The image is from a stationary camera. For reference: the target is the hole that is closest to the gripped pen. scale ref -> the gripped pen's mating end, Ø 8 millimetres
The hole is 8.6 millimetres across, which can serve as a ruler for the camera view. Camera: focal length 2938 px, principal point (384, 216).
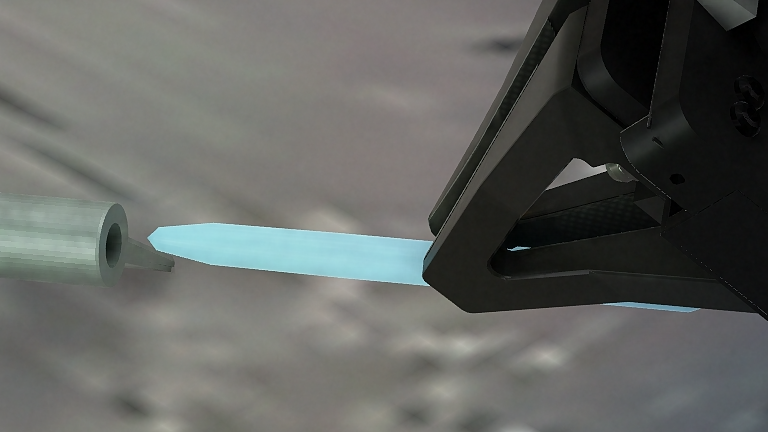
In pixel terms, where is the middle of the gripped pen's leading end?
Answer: (147, 237)

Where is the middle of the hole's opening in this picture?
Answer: (113, 245)

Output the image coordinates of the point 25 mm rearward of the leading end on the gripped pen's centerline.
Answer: (273, 249)

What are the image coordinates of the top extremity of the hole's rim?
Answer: (115, 222)

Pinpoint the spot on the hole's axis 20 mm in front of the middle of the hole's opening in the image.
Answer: (212, 254)

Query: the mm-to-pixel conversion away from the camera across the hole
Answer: 1.8

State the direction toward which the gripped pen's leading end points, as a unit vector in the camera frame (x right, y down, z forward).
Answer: [-0.98, -0.09, 0.17]

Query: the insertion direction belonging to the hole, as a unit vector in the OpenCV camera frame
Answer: [-0.96, -0.08, 0.26]

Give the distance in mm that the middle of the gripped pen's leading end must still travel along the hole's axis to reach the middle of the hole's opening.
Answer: 5.3 mm

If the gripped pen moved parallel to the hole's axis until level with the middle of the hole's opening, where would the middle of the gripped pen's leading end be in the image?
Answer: (121, 235)

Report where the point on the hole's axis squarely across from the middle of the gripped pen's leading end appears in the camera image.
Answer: (139, 247)

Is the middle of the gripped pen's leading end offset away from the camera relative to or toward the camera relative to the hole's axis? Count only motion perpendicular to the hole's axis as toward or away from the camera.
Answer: away

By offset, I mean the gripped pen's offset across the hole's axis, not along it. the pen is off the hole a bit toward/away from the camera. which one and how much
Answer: away, 3.9 mm

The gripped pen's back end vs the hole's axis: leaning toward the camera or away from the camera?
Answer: away

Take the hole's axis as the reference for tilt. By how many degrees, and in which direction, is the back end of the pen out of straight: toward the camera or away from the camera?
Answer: 5°, away from the camera

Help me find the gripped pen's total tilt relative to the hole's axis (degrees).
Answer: 5 degrees
